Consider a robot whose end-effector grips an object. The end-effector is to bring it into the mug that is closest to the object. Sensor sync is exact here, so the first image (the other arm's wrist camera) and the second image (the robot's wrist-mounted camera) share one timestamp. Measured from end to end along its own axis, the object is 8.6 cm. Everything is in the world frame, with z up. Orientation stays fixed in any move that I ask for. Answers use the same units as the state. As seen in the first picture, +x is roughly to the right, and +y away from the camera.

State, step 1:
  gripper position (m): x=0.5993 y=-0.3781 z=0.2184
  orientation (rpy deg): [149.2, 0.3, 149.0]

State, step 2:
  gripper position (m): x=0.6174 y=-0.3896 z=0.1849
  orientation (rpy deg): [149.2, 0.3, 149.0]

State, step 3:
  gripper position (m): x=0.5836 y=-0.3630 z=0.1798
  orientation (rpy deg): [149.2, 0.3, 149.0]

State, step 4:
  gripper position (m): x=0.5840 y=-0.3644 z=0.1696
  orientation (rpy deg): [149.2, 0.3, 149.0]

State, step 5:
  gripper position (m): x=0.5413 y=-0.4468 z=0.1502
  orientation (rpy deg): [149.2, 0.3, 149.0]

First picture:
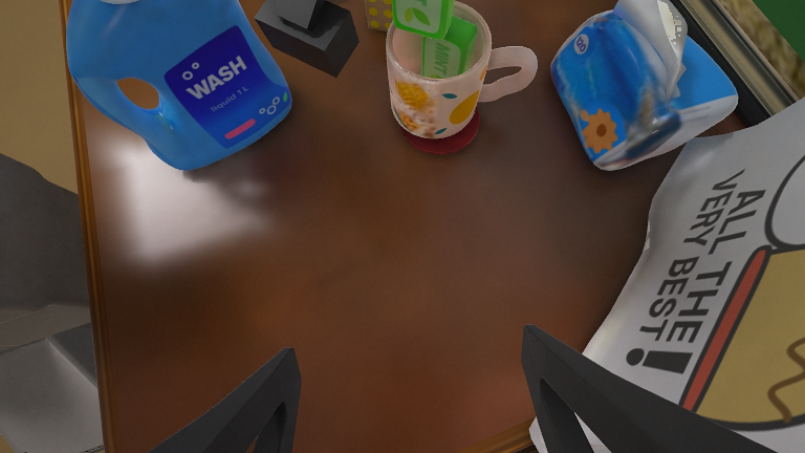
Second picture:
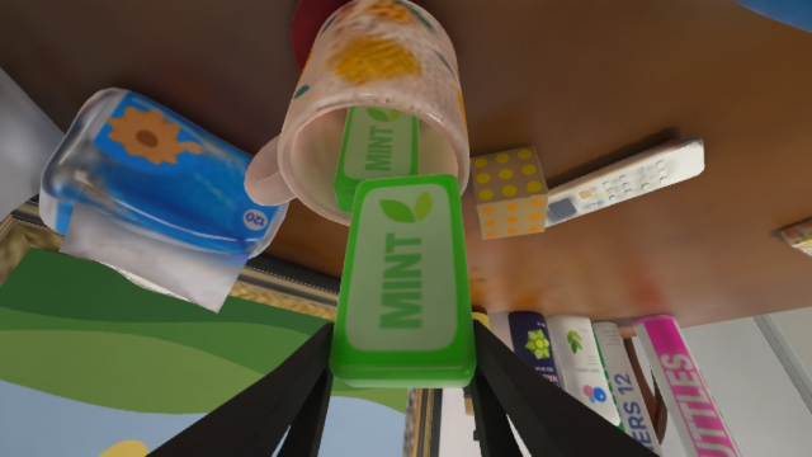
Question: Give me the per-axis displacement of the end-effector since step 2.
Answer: x=-0.0761 y=-0.0572 z=-0.0347
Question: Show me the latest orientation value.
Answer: [149.2, 0.3, 149.0]
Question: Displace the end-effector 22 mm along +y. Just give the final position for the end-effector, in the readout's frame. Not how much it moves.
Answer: x=0.5413 y=-0.4248 z=0.1502
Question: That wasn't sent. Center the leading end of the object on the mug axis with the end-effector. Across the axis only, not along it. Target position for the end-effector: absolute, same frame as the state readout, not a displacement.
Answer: x=0.5561 y=-0.4553 z=0.1502
